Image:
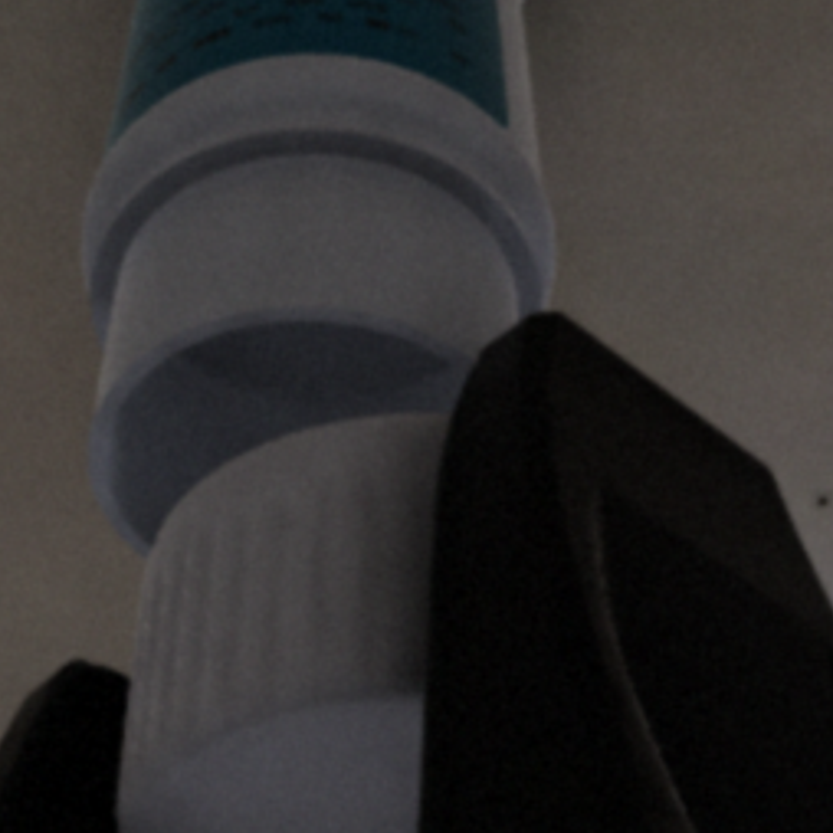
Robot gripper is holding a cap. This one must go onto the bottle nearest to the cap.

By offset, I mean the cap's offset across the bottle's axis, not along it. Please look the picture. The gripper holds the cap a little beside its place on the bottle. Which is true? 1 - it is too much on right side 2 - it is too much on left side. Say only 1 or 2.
1

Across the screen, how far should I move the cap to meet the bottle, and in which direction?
7.6 mm to the left

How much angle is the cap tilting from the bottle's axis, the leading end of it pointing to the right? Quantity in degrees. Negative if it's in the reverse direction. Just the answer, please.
0

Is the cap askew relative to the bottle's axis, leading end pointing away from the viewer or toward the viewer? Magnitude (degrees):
toward, 4 degrees
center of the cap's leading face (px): [421, 590]
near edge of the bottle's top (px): [307, 305]
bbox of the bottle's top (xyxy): [88, 306, 530, 612]
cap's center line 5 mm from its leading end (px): [422, 656]
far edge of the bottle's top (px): [312, 613]
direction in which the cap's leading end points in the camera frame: [-0.01, -0.70, 0.72]
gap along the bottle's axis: 10.5 mm
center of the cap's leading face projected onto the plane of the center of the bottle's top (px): [419, 471]
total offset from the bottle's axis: 7.6 mm
